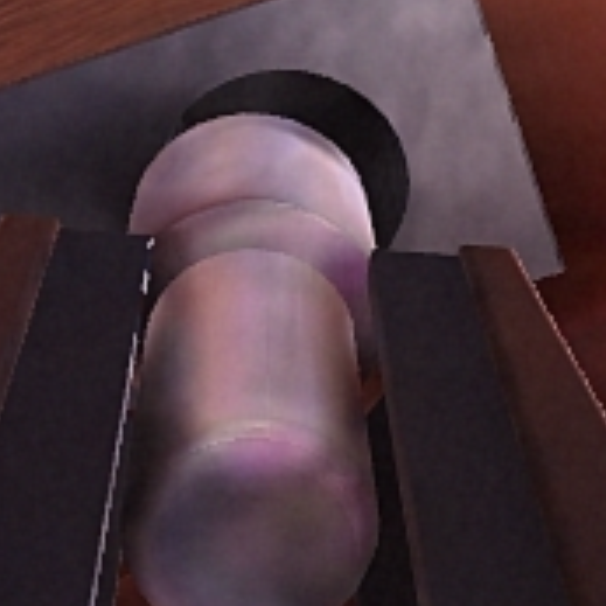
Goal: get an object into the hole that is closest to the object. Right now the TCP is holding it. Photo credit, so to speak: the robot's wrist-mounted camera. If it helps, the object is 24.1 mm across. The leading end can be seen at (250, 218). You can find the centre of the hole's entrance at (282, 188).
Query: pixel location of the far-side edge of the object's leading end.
(249, 321)
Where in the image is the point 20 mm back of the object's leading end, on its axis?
(250, 327)
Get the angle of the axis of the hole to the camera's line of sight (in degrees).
27
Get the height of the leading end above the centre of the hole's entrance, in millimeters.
5.4
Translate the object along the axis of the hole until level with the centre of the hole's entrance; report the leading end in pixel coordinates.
(251, 193)
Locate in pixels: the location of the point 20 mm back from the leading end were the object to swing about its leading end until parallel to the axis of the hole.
(246, 330)
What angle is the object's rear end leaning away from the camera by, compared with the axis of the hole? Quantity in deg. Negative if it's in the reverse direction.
-1
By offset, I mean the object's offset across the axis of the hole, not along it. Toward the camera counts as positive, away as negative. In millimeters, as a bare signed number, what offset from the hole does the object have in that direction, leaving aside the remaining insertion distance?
-0.7
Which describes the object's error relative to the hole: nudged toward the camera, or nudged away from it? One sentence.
It's nudged away from the camera.
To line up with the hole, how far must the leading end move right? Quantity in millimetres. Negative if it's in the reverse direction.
3.3
